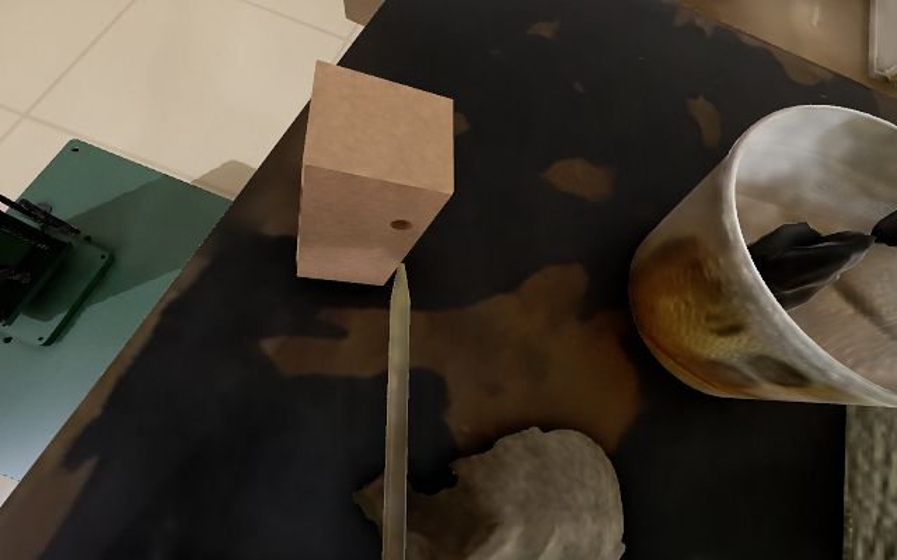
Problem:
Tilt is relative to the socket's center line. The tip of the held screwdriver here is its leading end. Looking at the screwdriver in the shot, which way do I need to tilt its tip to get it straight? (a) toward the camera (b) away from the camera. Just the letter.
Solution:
b
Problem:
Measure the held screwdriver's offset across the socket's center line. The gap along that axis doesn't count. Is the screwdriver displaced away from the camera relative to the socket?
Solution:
Yes
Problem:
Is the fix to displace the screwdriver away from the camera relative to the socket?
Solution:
No
